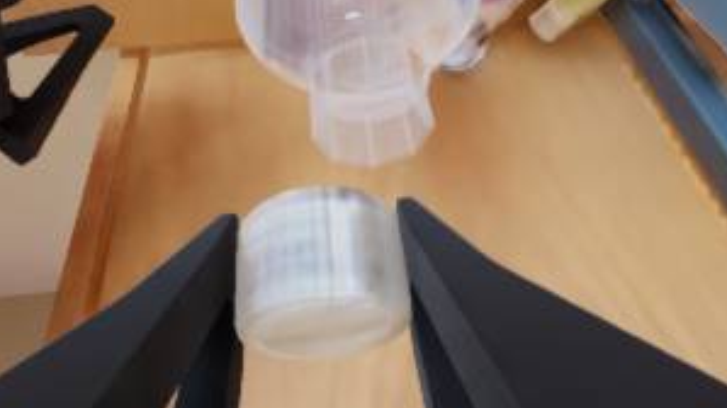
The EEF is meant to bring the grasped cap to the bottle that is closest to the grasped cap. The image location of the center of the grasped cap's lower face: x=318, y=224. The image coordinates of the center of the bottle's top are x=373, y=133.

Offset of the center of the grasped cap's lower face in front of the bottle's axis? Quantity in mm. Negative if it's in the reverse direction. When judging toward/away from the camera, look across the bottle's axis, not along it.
-6.0
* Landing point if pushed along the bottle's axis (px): x=315, y=157
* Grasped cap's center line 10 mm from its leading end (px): x=322, y=276
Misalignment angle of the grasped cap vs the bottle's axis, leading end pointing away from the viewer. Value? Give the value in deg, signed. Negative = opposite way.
0
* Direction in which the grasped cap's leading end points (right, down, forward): [-0.09, -0.71, 0.70]
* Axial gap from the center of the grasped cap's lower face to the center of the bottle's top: 15.0 mm
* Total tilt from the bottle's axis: 0°
